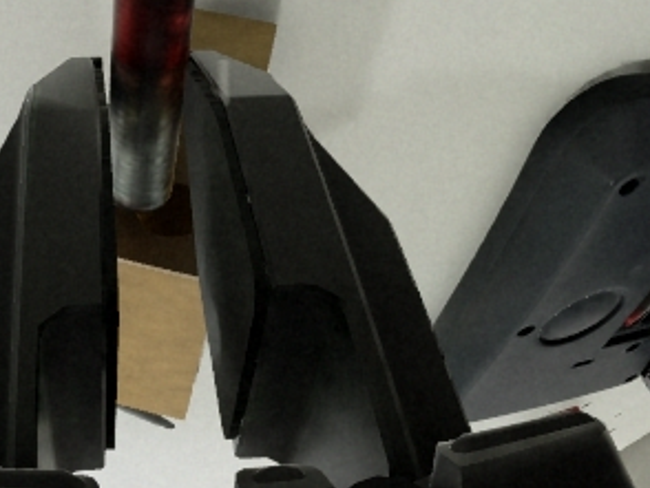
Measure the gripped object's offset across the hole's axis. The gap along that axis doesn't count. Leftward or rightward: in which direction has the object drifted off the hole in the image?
Leftward
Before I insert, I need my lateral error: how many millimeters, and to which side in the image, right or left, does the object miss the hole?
5.3 mm, left
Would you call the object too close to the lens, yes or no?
No
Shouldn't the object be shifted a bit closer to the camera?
Yes
